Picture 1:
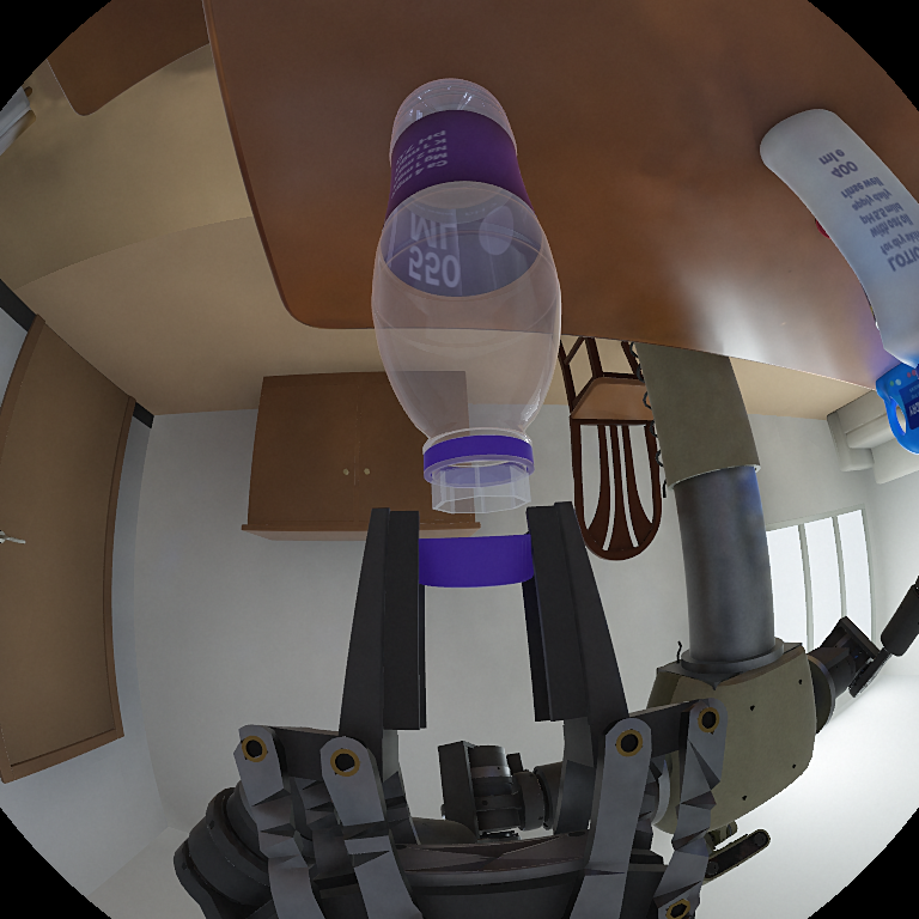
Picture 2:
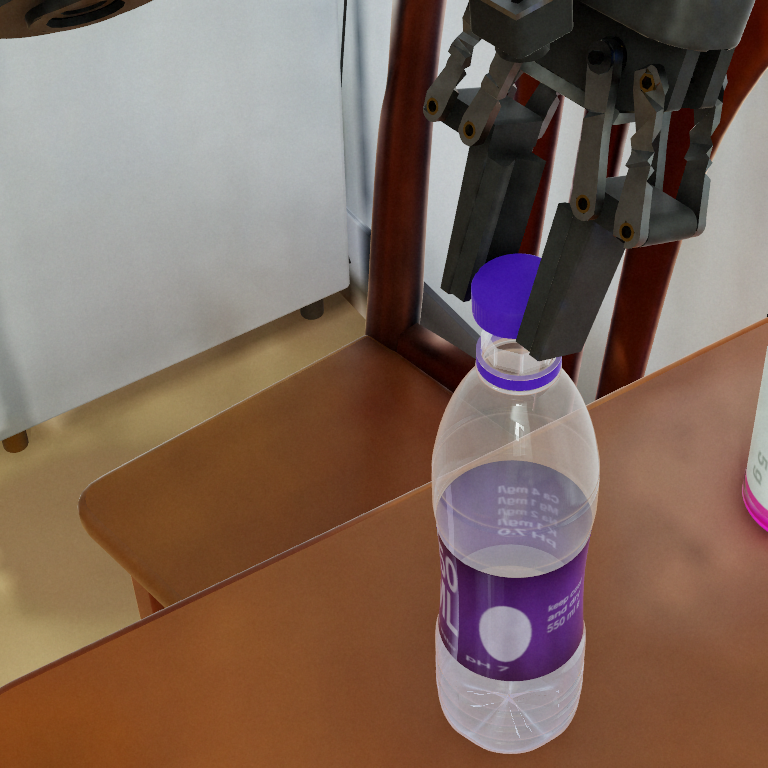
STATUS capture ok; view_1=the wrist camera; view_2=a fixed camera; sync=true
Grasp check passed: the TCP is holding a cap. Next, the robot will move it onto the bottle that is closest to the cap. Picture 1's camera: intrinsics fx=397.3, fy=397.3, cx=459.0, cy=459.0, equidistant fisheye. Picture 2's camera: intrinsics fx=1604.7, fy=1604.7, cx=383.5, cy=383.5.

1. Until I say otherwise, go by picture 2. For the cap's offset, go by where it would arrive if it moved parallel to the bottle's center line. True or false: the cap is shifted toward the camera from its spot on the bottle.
False
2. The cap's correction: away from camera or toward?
Toward the camera.
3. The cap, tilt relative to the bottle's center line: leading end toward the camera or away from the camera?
Away
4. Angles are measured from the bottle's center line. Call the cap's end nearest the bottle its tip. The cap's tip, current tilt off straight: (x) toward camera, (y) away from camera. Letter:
y
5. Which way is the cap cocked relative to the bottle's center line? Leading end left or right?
Right
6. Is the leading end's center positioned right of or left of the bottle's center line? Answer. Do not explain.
Left
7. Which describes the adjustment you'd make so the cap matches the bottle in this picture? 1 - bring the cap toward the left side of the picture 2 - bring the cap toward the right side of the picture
2
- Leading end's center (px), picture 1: x=472, y=536
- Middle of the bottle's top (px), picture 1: x=481, y=505
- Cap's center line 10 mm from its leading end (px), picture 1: x=474, y=573
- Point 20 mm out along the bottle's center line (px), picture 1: x=486, y=577
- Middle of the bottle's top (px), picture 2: x=519, y=331
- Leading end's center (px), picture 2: x=517, y=306
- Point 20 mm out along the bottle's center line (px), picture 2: x=520, y=288
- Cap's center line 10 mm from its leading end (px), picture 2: x=516, y=286
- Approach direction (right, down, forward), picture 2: [0.04, 0.72, 0.69]
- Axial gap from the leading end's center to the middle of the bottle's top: 8.8 mm
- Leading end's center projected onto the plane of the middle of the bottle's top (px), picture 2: x=517, y=325
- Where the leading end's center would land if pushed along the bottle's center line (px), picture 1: x=471, y=505
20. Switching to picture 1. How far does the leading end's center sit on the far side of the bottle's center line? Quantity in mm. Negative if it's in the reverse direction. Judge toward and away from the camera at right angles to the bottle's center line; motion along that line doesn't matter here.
-1.7
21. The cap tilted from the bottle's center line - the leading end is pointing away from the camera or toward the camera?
Toward
